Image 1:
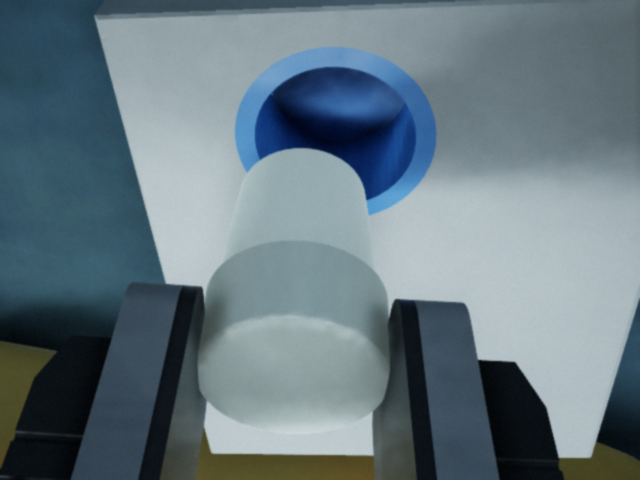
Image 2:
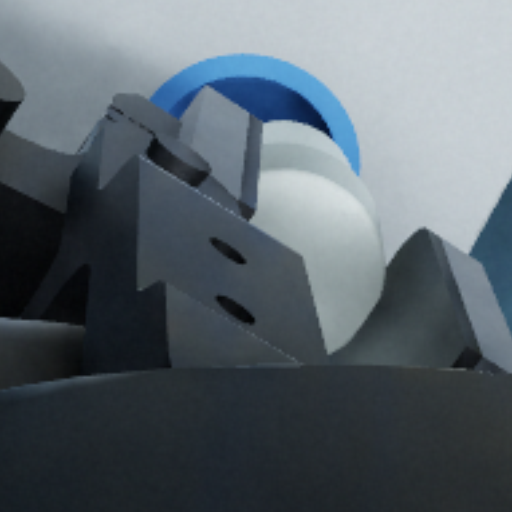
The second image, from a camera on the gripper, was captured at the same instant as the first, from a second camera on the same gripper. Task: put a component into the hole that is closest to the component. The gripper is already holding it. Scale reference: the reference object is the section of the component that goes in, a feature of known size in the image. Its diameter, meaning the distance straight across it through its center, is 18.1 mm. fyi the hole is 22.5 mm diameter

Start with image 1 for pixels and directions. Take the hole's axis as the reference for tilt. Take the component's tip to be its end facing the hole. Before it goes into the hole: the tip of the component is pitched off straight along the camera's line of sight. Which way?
Toward the lens
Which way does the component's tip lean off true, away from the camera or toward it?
Toward
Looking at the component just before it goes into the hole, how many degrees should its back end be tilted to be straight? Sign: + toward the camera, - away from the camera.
+4°
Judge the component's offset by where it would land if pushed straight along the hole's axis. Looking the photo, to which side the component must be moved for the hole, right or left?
Right
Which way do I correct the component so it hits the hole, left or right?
right
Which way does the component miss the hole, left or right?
left
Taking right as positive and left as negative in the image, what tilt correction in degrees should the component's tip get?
2°
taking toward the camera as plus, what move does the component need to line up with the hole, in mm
+3 mm
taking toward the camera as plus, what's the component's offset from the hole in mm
-3 mm
